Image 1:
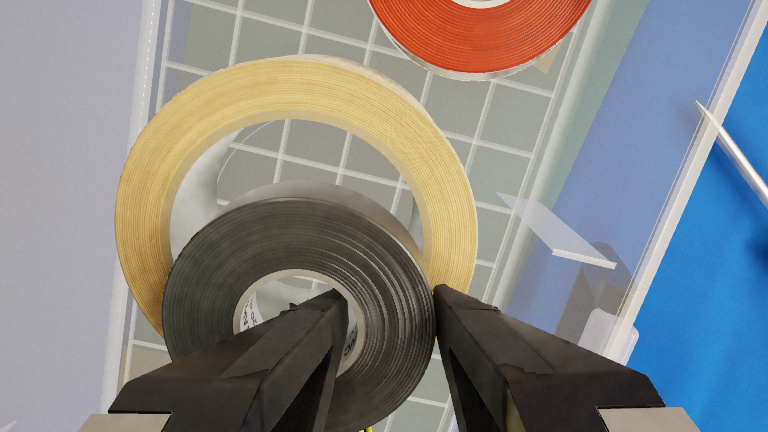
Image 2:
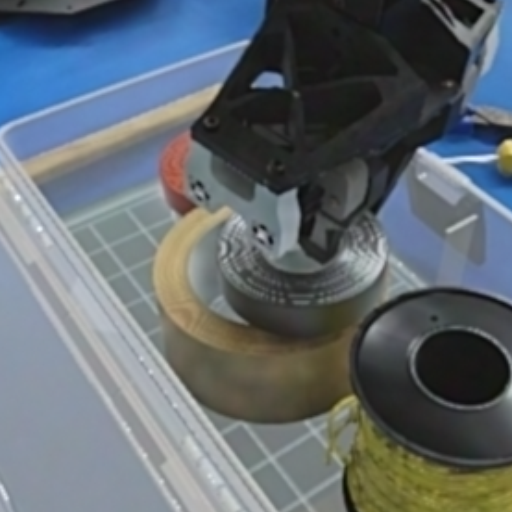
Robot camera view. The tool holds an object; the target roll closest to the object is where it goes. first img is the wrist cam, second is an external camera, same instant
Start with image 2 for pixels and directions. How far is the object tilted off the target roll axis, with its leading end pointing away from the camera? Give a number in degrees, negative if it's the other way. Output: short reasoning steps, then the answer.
If it were straight, the object would be seen about 45° from end-on
It's seen about 44° from end-on
Its back end leans 45 - 44 = 1° toward the camera, so its leading end points away from the camera
So: 1

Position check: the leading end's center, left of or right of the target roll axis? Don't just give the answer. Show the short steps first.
Leading end at [302, 273], target roll at [271, 262]
Gap along the axis ≈ 1.7 mm
Pushed straight on, it lands at [302, 276]
Its miss has a component of 31.1 px right
Scale that way ≈ 2.15 px/mm
Offset = 31.1 / 2.15 = 14.5 mm
So: Right

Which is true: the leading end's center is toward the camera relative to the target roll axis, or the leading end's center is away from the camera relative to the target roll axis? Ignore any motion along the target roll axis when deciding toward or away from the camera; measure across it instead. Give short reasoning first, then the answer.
Image 2: leading end at [302, 273], target roll at [271, 262]
Image 1: leading end at [308, 298], target roll at [297, 246]
Let g be the gap along the axis, d the offset away from image 2's camera, and s the offset to the right in image 2
s ≈ 14.4 mm
In image 2 it looks -5.5 mm out along the axis: 0.71 g + 0.7 d - 0.02 s = -5.5
In image 1 it looks 14.2 mm out along the axis: 0.39 g - 0.83 d + 0.41 s = 14.2
Solving: g = 1.7 mm, d = -9.2 mm
So: Toward

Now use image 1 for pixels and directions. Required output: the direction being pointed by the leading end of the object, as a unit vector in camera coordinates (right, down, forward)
[0.00, -0.30, 0.95]

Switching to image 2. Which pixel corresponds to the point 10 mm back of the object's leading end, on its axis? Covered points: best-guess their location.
[302, 258]

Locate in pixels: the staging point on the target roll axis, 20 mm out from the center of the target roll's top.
[270, 231]

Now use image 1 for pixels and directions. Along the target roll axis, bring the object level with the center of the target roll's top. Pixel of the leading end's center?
[308, 296]
